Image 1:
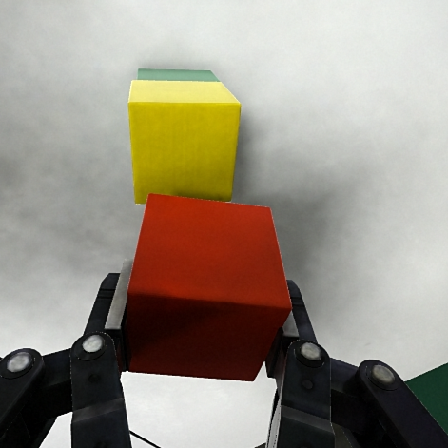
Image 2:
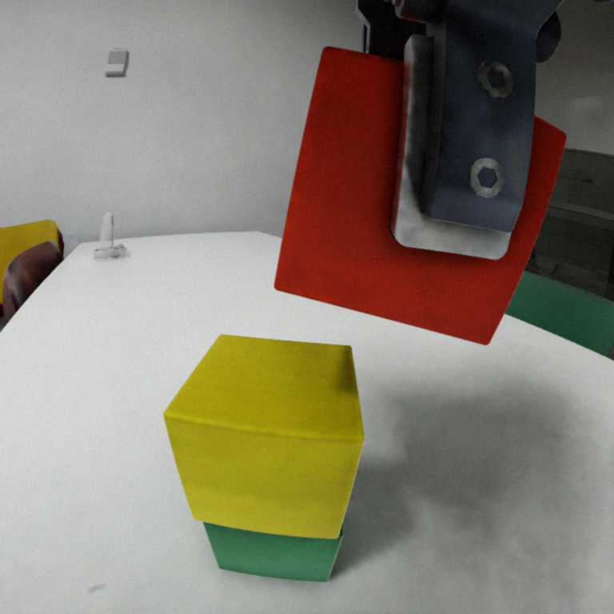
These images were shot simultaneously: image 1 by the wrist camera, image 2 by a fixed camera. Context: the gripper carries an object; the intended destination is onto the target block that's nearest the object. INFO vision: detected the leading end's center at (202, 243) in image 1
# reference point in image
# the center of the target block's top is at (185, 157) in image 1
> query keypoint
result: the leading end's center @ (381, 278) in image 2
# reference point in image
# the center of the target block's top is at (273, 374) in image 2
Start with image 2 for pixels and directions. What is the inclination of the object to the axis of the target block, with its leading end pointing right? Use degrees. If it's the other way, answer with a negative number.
-9
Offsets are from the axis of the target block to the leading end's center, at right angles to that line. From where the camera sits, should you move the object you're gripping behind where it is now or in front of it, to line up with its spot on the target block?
In front
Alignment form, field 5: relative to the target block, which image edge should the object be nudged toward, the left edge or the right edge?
Left edge
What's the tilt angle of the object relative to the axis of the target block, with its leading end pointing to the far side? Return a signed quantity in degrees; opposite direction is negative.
8
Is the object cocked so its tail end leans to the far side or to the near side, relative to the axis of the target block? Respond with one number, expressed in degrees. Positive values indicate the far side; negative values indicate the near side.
-8
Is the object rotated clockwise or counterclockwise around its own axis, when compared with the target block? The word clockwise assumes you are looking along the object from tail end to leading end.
clockwise
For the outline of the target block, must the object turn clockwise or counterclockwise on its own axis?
counterclockwise
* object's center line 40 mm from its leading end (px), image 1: (200, 321)
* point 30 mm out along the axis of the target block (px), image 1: (192, 186)
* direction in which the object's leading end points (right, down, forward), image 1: [0.02, -0.66, 0.75]
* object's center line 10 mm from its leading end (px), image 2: (392, 244)
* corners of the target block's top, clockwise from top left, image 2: (219, 332), (352, 344), (366, 438), (160, 413)
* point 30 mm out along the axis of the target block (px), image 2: (276, 274)
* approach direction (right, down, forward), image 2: [-0.06, 0.94, 0.33]
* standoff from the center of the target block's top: 30 mm
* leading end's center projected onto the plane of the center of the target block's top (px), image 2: (367, 373)
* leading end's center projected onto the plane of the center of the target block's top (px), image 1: (194, 209)
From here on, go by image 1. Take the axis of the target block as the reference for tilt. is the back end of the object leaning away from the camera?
yes
